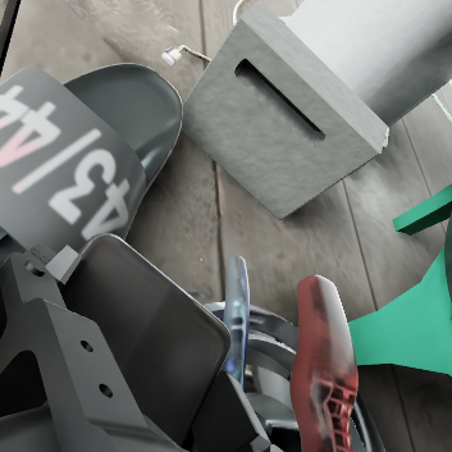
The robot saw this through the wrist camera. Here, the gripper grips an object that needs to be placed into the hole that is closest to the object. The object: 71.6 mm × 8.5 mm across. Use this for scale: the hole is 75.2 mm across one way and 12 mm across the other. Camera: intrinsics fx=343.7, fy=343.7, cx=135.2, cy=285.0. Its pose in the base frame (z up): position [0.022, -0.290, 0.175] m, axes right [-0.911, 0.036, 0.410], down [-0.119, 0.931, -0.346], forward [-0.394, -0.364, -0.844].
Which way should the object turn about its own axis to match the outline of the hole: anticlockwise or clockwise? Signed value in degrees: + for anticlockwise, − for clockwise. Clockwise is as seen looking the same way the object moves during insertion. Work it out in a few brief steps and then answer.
Across its leading end, its midline runs from (109, 231) to (227, 328)
Matched to the hole, that would run from (107, 233) to (230, 328)
So it's rolled about 4° clockwise
Final answer: 4
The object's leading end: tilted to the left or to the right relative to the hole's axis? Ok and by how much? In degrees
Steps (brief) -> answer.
Leading end at (170, 282)
30 mm back along its center line: (131, 344)
If it were straight, that would be at (133, 340)
The difference has a component of 3.0 px to the left
At about 2.7 px/mm, that's 3.0 / 2.7 = 1.1 mm
Its rear end leans asin(1.1 / 30) = 2° that way, so its leading end points to the right
Final answer: right, 2 degrees
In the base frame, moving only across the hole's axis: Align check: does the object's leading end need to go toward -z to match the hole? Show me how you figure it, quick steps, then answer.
Move to the right ≈ -3.0 mm, along [-0.72, 0.51, 0.47]
Move toward the bottom of the picture ≈ 0.0 mm, along [-0.39, 0.27, -0.88]
z: -3.0 × 0.47 + 0.0 × -0.88 = -1.4 mm
Final answer: yes
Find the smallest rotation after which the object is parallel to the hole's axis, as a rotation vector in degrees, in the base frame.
[8, -5, -3]
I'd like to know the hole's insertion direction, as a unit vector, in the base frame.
[-0.58, -0.82, 0.00]
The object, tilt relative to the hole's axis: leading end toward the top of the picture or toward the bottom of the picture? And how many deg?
up, 10 degrees
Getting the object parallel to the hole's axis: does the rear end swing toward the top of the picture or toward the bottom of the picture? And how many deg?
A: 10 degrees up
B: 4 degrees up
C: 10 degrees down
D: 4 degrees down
A
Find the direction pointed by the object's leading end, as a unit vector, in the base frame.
[-0.53, -0.83, 0.17]
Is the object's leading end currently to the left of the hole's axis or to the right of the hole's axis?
right
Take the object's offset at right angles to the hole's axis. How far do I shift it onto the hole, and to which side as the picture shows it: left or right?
3.0 mm to the left
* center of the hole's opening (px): (279, 104)
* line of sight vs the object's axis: 65 degrees
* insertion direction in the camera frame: [0.49, -0.69, 0.52]
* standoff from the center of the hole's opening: 168.8 mm
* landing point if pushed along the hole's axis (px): (284, 105)
